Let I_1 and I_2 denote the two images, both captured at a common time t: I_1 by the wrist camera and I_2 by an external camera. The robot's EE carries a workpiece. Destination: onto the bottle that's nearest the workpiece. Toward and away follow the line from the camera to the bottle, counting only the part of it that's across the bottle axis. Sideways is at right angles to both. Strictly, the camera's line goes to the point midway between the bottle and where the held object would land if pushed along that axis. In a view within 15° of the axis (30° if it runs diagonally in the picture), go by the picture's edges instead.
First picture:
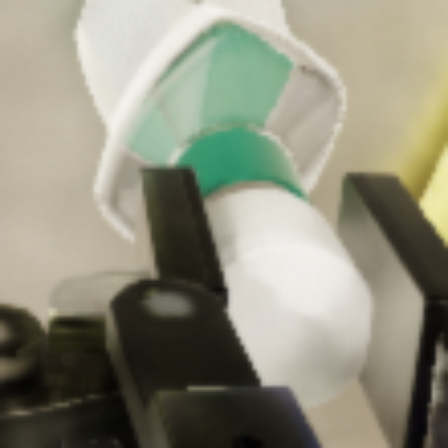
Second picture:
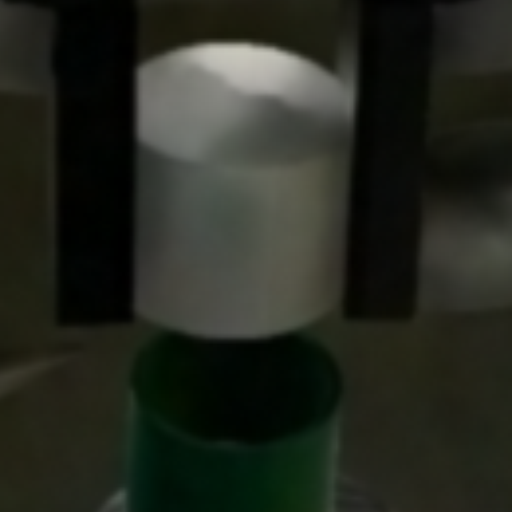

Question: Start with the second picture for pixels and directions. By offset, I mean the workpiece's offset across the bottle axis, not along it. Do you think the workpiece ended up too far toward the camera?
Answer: No
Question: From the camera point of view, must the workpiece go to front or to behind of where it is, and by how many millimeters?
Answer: To front, 2 mm
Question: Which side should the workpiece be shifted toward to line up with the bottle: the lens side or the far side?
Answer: the lens side
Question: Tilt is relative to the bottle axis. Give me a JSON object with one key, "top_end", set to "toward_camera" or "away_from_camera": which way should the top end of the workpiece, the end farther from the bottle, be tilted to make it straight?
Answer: {"top_end": "toward_camera"}
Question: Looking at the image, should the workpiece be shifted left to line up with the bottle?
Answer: No
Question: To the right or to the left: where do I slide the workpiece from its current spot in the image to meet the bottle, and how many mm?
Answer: To the right, 2 mm
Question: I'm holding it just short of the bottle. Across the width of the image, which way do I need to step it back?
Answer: To the right.
